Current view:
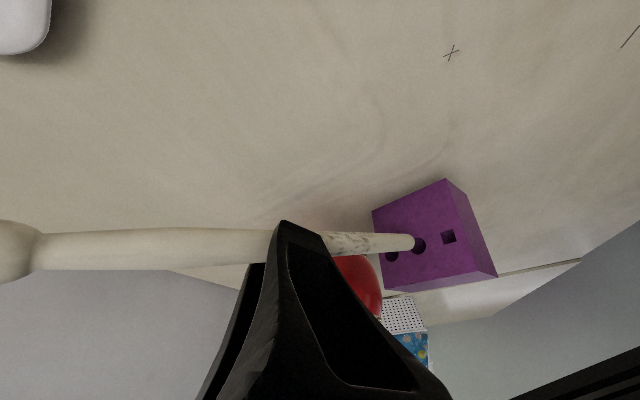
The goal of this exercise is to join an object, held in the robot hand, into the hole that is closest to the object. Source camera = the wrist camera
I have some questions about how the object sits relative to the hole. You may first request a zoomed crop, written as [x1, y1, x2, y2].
[360, 200, 460, 300]
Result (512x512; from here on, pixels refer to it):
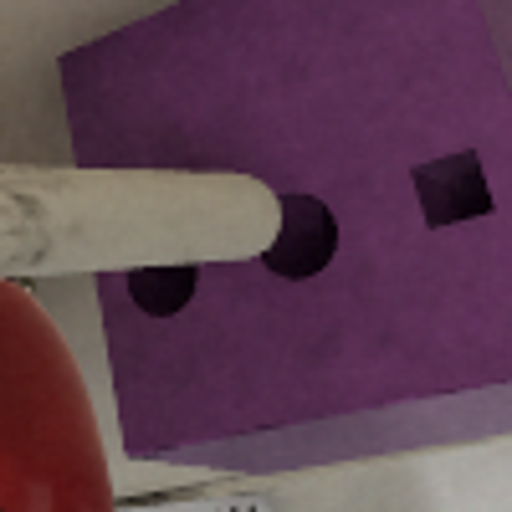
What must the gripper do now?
Swing the object's back end 8.7° toward the top of the picture and 9.5° away from the viewer, pivoting on its leading end. Move the object 4.4 mm away from the viewer. Then guide it straight in.
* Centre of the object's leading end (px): [245, 215]
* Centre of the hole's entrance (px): [295, 235]
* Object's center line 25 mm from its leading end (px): [175, 217]
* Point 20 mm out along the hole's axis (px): [236, 214]
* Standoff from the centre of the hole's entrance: 24.6 mm
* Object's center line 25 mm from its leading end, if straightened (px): [159, 185]
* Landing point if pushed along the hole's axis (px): [317, 241]
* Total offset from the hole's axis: 4.4 mm
